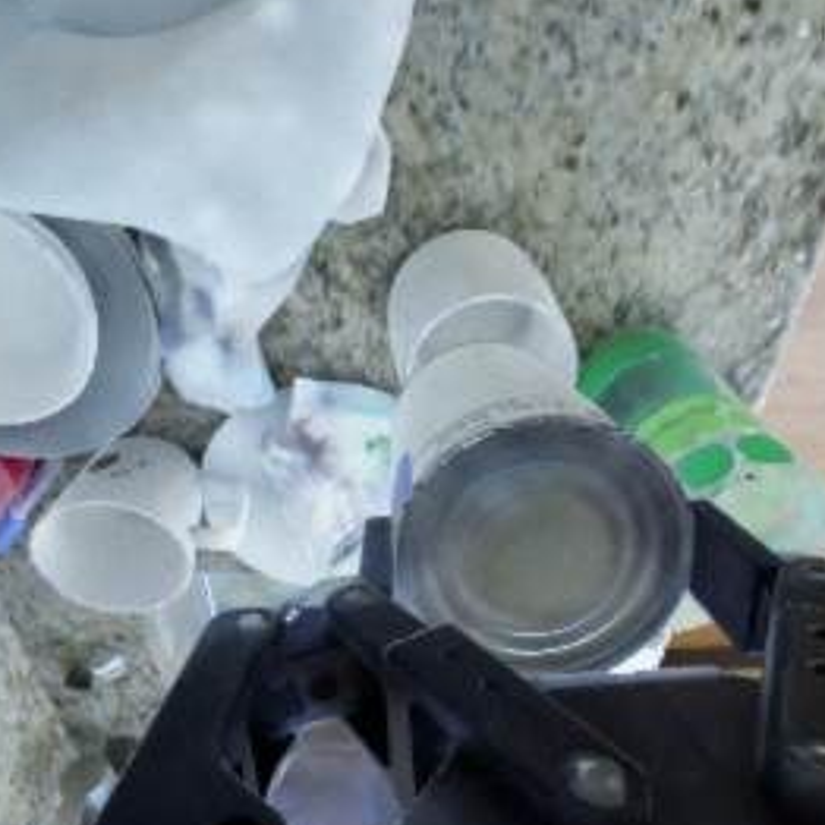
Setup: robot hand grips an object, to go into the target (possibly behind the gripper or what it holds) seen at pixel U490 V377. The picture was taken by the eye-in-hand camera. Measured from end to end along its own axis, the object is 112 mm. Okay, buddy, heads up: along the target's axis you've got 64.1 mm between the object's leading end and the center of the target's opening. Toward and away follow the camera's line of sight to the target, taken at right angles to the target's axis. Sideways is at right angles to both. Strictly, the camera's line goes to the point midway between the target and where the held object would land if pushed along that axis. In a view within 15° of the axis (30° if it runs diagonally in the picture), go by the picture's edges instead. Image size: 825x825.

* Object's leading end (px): [481, 432]
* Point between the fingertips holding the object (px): [529, 526]
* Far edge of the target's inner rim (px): [511, 441]
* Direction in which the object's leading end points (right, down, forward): [-0.03, -0.35, 0.94]
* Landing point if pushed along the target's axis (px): [460, 362]
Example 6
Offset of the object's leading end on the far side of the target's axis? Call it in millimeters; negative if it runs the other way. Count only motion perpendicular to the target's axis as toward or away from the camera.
-13.6
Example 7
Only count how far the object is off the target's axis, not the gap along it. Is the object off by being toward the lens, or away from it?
Toward the lens, 13.6 mm.
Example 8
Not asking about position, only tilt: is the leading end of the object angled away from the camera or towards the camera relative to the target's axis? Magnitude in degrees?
15° away
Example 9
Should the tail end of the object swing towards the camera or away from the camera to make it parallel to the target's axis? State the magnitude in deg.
15° away
